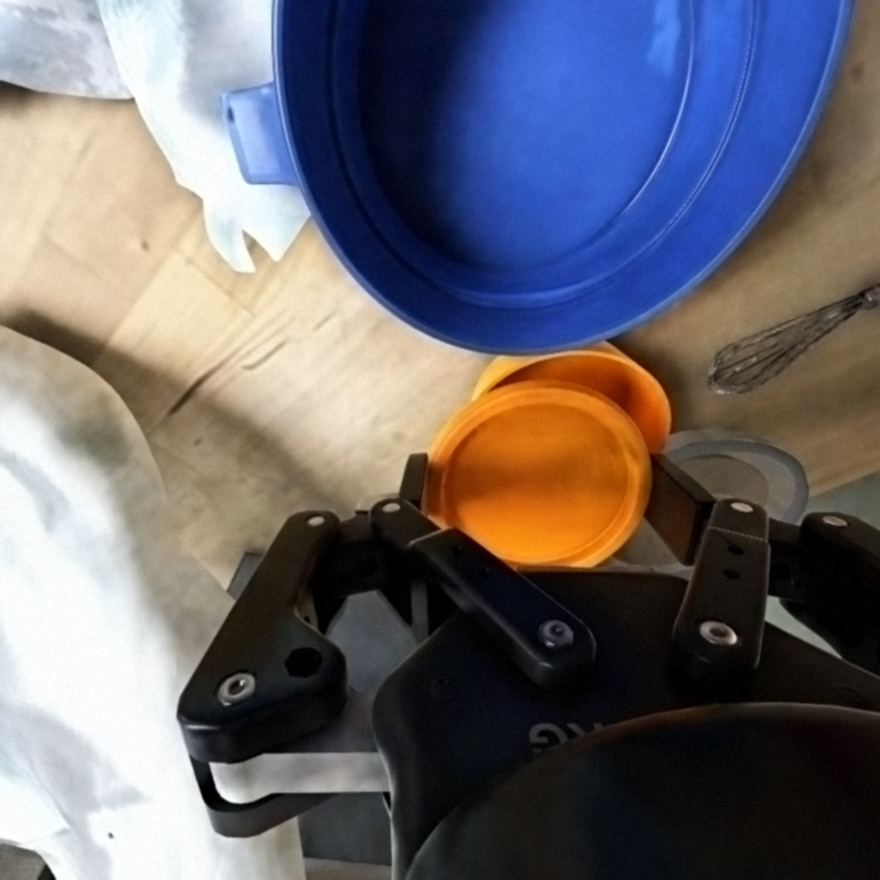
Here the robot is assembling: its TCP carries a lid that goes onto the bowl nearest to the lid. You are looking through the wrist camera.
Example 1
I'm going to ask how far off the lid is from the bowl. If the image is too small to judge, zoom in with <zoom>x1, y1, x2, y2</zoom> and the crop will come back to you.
<zoom>290, 280, 730, 720</zoom>
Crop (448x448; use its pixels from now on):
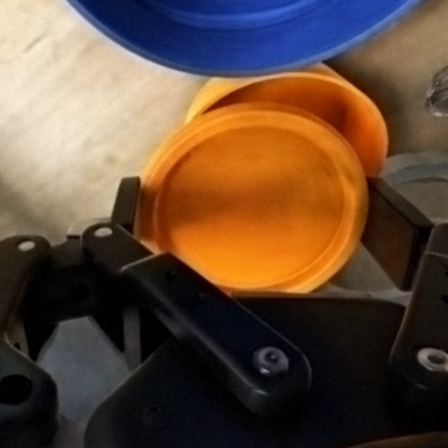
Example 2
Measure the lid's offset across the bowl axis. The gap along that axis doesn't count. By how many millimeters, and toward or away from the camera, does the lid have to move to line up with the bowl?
4.2 mm toward the camera.
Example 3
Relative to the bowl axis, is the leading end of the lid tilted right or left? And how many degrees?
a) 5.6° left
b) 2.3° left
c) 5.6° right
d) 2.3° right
a
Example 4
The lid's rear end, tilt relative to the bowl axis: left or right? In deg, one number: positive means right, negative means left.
+5.6
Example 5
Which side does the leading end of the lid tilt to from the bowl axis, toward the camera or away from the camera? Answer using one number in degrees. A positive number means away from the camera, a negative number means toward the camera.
+14.9
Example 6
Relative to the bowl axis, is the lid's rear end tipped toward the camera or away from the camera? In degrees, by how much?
14.9° toward
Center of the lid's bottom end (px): (249, 210)
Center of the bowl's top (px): (277, 164)
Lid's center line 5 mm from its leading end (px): (251, 217)
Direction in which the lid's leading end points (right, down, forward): [0.03, -0.39, 0.92]
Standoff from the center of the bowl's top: 16.0 mm
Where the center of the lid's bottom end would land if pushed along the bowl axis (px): (243, 180)
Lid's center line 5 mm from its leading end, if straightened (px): (250, 220)
